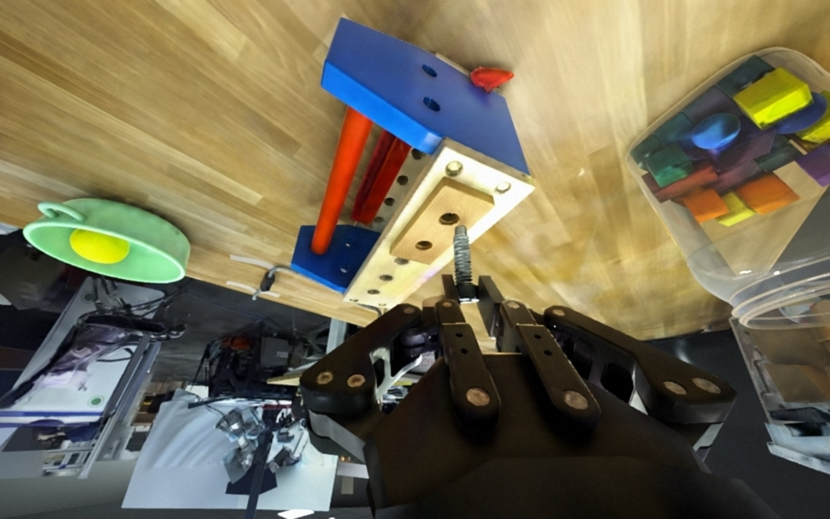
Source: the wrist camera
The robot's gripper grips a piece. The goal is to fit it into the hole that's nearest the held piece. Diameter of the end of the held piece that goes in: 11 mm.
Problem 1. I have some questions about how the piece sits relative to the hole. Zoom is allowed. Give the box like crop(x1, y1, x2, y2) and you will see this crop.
crop(400, 190, 500, 290)
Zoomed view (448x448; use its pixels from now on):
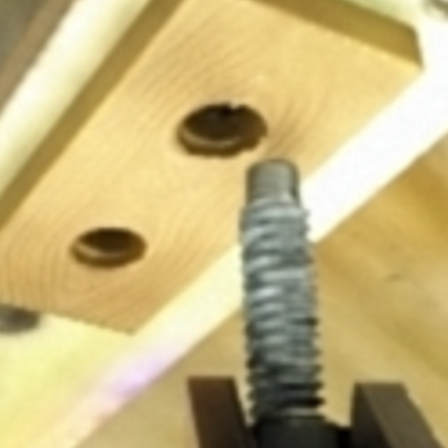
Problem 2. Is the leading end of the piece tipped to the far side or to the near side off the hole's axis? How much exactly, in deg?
Near side, 14 deg
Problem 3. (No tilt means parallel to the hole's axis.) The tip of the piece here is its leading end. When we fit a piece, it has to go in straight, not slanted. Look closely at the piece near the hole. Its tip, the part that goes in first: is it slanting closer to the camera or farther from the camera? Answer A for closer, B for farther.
A
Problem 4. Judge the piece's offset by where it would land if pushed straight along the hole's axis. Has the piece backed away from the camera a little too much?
Yes
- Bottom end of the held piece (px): (271, 168)
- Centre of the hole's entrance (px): (221, 132)
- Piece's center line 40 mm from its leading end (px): (287, 421)
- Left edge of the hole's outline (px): (177, 138)
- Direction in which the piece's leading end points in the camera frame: [-0.01, -0.96, 0.29]
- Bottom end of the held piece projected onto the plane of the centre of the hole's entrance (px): (268, 144)
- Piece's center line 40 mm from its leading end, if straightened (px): (299, 398)
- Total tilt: 14 deg
